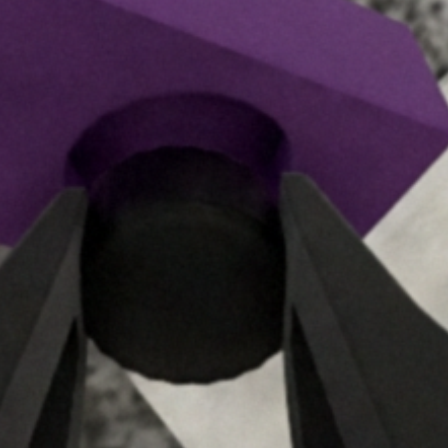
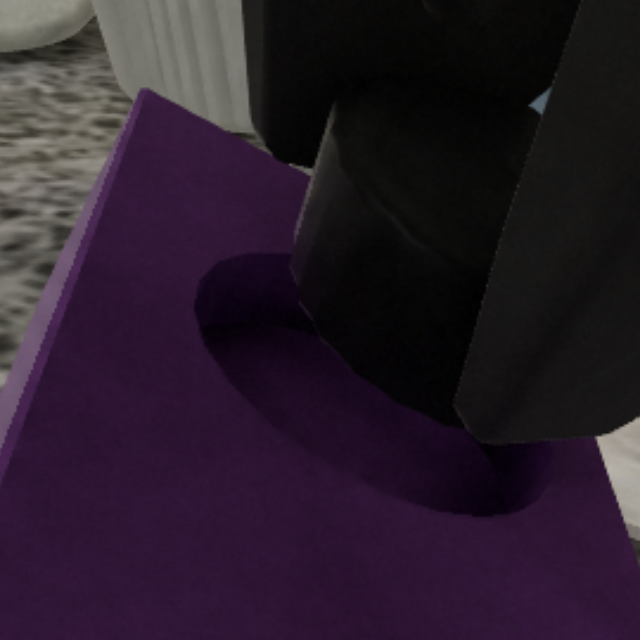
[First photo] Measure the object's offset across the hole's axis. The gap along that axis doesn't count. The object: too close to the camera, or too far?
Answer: Too far
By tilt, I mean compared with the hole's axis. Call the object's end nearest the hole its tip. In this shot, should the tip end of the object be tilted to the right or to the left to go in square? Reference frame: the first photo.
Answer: It should be tilted to the left.
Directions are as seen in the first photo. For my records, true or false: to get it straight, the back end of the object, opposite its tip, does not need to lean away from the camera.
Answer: False
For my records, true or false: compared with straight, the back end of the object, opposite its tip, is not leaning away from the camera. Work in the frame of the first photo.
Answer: True
